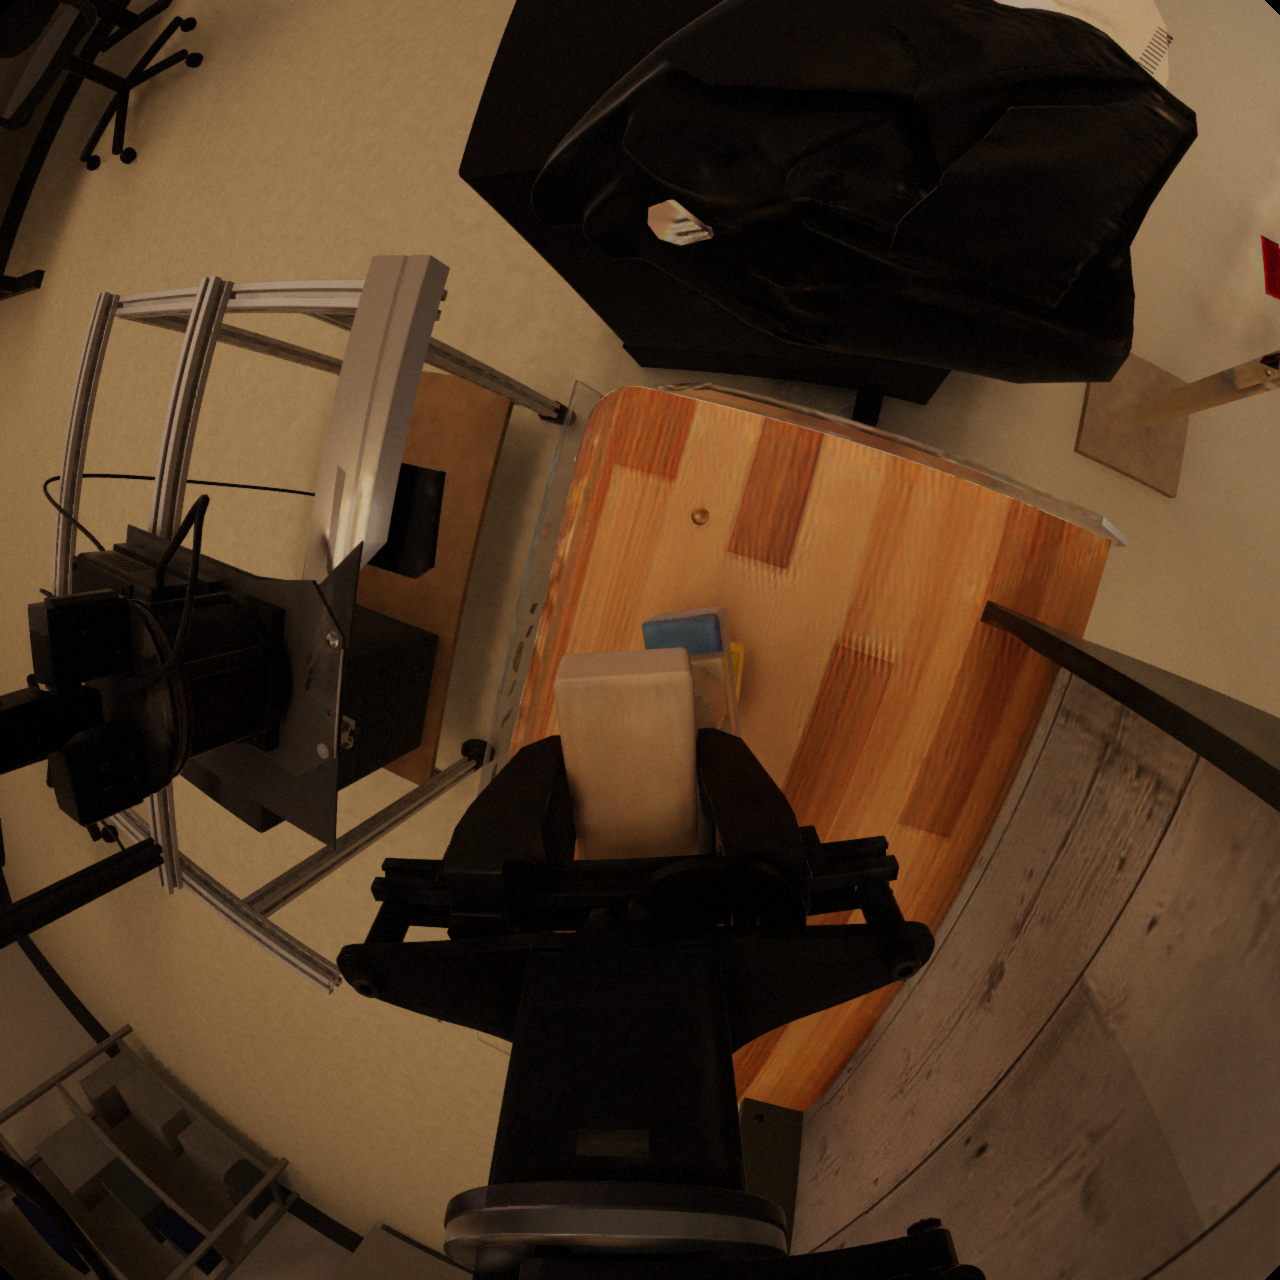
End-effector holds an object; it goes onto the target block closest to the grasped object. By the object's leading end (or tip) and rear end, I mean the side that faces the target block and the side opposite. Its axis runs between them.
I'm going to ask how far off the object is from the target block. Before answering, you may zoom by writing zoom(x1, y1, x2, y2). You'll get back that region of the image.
zoom(390, 600, 800, 1010)
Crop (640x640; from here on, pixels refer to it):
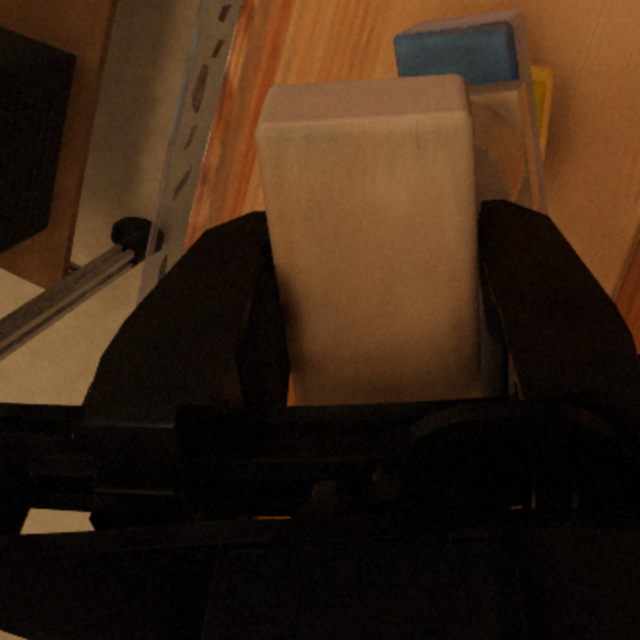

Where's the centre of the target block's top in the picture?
(435, 199)

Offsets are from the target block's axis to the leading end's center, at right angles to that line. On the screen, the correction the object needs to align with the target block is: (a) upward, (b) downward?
(b) downward

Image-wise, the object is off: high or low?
High

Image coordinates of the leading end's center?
(381, 255)

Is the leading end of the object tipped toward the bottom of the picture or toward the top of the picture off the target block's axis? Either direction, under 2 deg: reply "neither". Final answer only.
up

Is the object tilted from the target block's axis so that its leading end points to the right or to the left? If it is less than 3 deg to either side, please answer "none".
left

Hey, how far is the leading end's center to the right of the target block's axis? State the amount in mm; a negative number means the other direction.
-0.5

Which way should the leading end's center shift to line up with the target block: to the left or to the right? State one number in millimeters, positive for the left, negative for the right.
-0.5

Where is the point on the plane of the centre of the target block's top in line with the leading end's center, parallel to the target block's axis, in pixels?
(433, 186)

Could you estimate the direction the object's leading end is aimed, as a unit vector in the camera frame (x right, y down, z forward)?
[0.00, -0.37, 0.93]

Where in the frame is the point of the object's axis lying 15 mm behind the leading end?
(380, 312)

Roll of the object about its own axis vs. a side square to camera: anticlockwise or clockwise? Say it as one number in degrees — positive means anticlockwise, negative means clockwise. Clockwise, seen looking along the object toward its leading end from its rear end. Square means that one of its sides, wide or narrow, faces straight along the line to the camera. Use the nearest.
5.3

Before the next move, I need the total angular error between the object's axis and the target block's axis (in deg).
18.7 deg
